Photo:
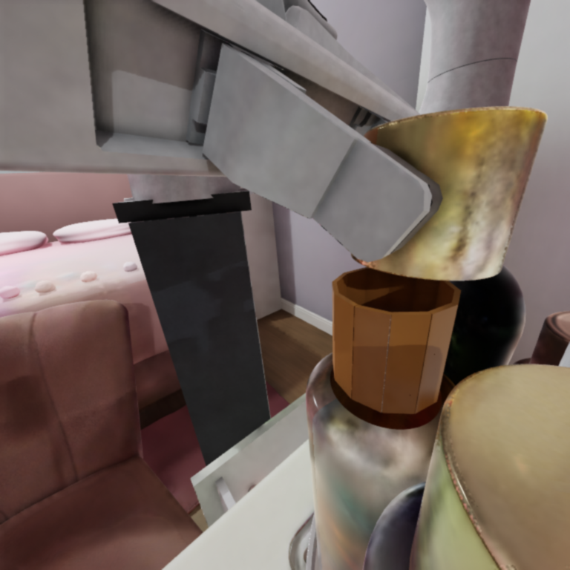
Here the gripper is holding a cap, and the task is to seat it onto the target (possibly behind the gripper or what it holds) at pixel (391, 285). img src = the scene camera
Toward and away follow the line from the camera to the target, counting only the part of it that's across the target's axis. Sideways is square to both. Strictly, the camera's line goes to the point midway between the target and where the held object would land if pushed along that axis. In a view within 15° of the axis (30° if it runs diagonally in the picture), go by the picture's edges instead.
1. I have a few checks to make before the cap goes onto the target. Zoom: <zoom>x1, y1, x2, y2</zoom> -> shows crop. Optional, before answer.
<zoom>230, 90, 570, 430</zoom>
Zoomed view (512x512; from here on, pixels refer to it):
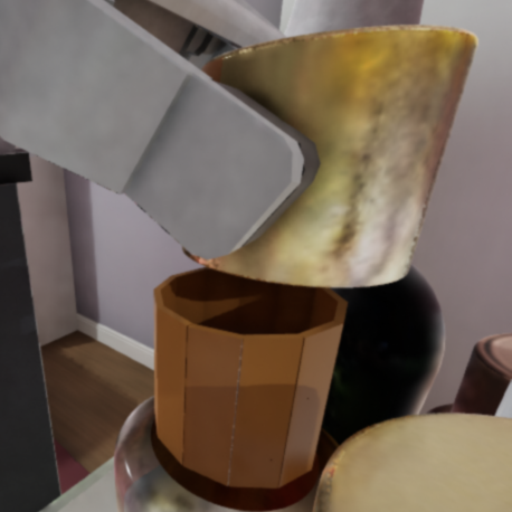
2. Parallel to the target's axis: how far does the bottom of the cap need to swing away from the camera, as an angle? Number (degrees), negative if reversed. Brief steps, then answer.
If it were straight, the cap would be seen about 73° from end-on
It's seen about 76° from end-on
Its top leans 76 - 73 = 3° away from the camera, so its bottom points towards the camera
So: +3
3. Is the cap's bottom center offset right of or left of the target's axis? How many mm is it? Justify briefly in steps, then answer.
Bottom at (282, 254), target at (242, 294)
Gap along the axis ≈ 5.2 mm
Pushed straight on, it lands at (278, 277)
Its miss has a component of 34.3 px right
Scale that way ≈ 5.47 px/mm
Offset = 34.3 / 5.47 = 6.3 mm
So: Right, 6.3 mm
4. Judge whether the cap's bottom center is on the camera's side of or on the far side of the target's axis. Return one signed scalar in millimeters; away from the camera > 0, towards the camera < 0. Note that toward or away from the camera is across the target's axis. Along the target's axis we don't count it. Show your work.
Bottom at (282, 254), target at (242, 294)
Gap along the axis ≈ 5.2 mm
Pushed straight on, it lands at (278, 277)
Its miss has a component of 19.5 px away from the camera
Scale that way ≈ 1.8 px/mm
Offset = 19.5 / 1.8 = 10.8 mm
So: +10.8
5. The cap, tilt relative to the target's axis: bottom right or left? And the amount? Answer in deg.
Left, 3 deg
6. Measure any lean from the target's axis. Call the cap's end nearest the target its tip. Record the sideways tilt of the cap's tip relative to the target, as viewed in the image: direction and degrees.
Left, 3°
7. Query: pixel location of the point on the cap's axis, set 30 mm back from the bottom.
(313, 88)
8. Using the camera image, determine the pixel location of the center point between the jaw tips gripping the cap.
(322, 200)
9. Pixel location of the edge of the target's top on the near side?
(233, 336)
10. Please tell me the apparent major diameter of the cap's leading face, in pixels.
227 px
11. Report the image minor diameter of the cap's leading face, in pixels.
50 px
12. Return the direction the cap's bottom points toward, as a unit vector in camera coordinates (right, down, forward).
[0.02, 0.93, 0.37]
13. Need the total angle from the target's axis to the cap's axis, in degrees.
4 deg
